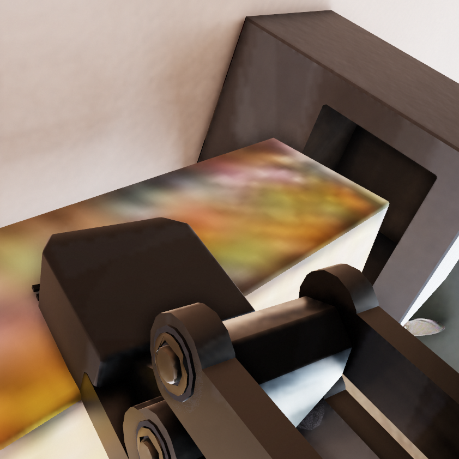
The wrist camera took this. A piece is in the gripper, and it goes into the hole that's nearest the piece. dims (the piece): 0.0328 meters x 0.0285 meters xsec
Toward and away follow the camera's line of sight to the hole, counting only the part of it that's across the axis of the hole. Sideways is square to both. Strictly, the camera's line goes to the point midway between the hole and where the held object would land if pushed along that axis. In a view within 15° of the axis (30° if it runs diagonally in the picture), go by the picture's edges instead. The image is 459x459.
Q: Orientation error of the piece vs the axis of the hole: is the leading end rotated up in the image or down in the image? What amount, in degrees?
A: 1° down

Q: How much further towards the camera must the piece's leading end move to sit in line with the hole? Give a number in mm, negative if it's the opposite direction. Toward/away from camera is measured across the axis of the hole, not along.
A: 3.2

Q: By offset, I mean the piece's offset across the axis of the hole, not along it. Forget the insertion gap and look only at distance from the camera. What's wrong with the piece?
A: Too far from the camera.

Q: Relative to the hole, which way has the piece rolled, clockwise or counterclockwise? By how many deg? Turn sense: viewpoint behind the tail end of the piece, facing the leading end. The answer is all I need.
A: 7° counterclockwise

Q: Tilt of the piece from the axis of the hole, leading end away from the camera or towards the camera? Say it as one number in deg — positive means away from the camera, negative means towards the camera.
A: -1

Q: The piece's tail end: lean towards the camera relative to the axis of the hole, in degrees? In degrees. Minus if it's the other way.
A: -1
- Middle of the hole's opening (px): [346, 200]
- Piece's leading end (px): [305, 236]
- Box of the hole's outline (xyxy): [271, 102, 438, 293]
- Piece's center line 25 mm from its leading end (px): [226, 282]
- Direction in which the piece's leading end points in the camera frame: [0.58, -0.27, 0.77]
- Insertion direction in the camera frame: [0.56, -0.28, 0.78]

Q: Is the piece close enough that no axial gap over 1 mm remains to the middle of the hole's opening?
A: No
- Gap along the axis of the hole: 15.4 mm
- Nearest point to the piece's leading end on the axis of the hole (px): [311, 222]
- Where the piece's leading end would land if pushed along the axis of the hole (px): [341, 214]
